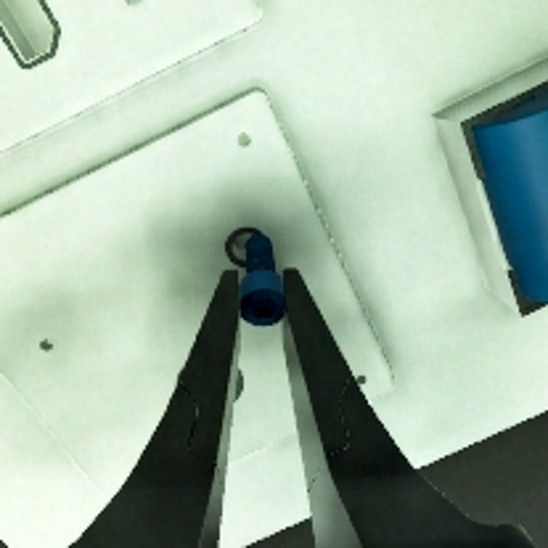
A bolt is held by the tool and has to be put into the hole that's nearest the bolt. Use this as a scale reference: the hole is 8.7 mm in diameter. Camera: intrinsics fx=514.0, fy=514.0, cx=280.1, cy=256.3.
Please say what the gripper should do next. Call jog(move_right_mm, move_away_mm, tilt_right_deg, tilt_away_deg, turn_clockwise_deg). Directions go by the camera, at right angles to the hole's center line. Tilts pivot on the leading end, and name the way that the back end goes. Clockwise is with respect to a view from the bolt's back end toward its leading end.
jog(-3.6, 0.7, 5, -13, 0)
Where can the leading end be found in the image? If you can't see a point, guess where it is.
(258, 245)
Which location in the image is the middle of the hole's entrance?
(246, 247)
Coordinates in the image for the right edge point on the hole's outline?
(261, 244)
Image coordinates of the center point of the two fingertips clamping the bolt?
(256, 278)
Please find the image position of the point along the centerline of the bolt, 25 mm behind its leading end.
(261, 298)
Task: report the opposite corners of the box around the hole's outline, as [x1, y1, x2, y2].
[232, 233, 261, 261]
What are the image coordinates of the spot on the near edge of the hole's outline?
(244, 233)
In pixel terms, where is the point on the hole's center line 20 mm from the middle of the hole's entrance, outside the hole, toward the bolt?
(250, 272)
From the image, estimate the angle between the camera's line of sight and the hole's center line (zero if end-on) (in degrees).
20°
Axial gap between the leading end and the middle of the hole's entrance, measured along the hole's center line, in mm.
2.0 mm
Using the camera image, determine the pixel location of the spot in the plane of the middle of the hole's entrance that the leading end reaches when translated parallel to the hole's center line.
(257, 243)
